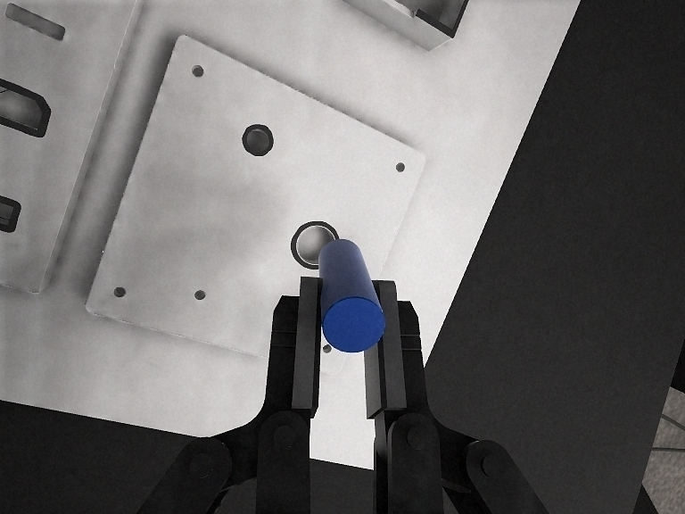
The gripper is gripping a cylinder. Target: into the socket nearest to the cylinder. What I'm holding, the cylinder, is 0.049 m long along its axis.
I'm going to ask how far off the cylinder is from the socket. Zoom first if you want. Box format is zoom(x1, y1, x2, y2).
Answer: zoom(240, 180, 440, 380)
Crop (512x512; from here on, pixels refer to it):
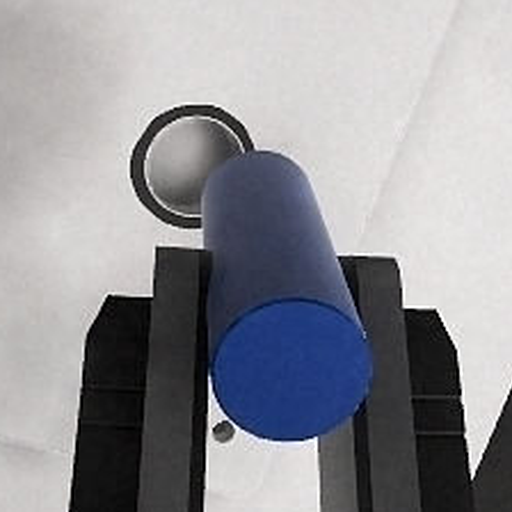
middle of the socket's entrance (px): [195, 167]
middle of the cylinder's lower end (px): [257, 203]
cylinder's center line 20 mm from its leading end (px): [268, 258]
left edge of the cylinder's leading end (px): [200, 202]
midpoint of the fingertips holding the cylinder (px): [267, 336]
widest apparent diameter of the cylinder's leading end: 113 px
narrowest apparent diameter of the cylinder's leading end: 106 px
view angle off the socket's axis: 15 degrees
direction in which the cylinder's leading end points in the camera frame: [-0.07, -0.33, 0.94]
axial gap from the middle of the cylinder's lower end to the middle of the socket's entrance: 32.6 mm
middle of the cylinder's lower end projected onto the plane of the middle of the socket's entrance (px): [206, 165]
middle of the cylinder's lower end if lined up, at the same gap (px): [244, 205]
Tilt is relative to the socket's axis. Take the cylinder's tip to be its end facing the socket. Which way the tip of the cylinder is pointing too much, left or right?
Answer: It points too much to the right.
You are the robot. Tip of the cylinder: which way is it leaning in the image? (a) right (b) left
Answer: a
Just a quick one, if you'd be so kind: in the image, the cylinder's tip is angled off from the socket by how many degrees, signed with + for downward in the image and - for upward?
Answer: -8°
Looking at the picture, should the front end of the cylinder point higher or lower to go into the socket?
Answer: lower
